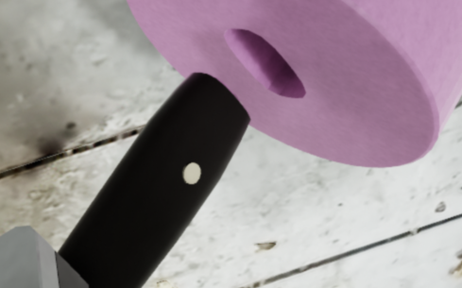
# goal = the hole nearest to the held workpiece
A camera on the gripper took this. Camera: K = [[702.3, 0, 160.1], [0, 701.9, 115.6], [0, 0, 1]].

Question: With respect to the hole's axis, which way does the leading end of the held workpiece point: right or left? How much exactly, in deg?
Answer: Right, 3 deg
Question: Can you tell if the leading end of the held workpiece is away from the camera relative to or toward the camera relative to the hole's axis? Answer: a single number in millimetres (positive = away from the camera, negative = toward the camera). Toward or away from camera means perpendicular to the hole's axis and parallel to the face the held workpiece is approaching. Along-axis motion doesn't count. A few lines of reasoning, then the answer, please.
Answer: Leading end at (227, 94), hole at (264, 64)
Gap along the axis ≈ 9.1 mm
Pushed straight in, it lands at (250, 59)
Its miss has a component of 3.6 px away from the camera
Scale that way ≈ 2.11 px/mm
Offset = 3.6 / 2.11 = 1.7 mm
Answer: 1.7
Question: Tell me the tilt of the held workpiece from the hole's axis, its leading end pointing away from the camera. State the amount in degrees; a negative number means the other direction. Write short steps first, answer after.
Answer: If it were straight, the held workpiece would be seen about 69° from end-on
It's seen about 64° from end-on
Its rear end leans 69 - 64 = 5° toward the camera, so its leading end points away from the camera
Answer: 5
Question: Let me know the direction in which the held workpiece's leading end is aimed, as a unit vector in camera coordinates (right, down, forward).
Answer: [0.58, -0.73, 0.36]
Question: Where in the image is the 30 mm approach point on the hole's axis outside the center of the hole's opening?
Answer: (184, 186)
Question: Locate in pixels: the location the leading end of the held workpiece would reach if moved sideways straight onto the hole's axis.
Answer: (241, 99)
